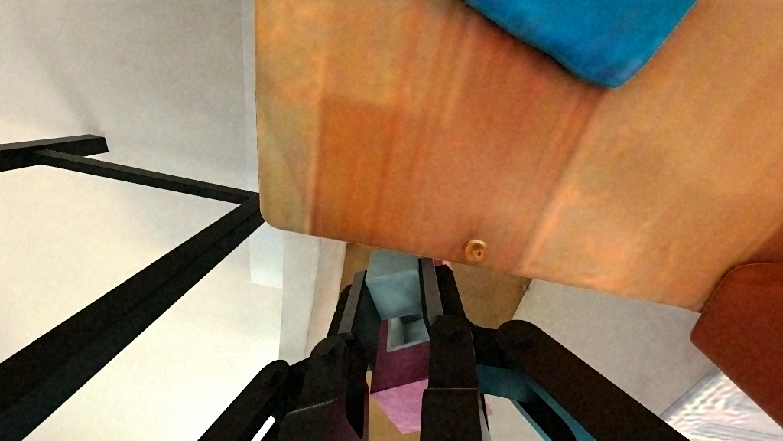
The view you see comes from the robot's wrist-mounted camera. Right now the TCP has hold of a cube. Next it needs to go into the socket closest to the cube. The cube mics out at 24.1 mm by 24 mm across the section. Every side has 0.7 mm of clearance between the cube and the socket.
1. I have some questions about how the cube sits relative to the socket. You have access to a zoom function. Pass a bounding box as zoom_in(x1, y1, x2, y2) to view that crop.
zoom_in(340, 240, 500, 400)
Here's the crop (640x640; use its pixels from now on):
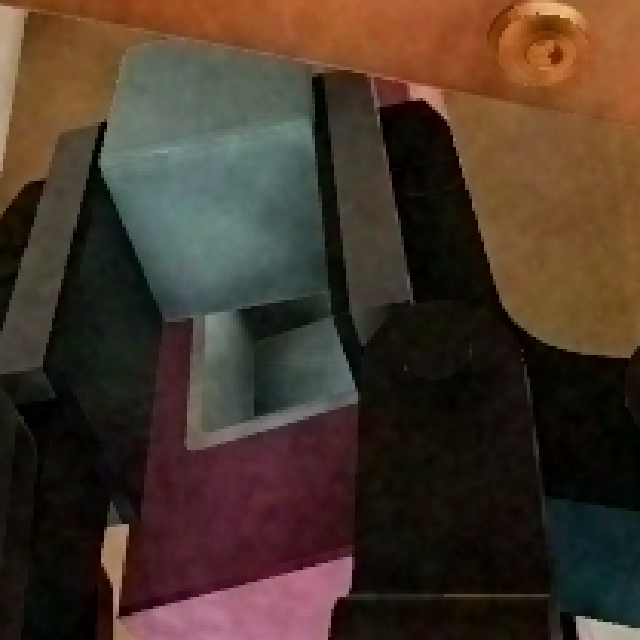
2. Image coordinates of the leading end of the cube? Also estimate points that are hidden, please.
(263, 236)
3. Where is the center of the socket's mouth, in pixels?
(299, 314)
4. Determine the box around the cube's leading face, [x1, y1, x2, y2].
[162, 156, 366, 328]
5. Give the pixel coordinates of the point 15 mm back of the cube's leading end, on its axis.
(229, 140)
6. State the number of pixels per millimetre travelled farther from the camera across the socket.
5.9
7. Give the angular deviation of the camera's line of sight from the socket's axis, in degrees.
48
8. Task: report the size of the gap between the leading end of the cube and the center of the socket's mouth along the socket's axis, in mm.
7.2
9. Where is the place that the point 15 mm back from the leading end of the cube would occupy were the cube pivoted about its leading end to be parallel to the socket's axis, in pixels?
(210, 147)
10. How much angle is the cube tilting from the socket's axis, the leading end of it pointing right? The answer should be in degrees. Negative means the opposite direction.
-9
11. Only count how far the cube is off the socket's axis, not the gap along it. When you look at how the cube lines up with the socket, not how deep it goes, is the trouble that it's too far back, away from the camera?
Yes
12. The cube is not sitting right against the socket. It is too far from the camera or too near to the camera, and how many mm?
Too far from the camera, by 6.8 mm.
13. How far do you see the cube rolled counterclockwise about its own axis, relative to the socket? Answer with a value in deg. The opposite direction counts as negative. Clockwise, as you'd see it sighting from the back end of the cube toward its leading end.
0
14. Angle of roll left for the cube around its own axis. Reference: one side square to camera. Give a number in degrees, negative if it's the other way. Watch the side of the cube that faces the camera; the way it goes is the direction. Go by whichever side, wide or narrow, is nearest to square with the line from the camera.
13
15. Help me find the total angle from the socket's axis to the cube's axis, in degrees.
9
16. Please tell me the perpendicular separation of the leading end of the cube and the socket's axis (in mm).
6.9
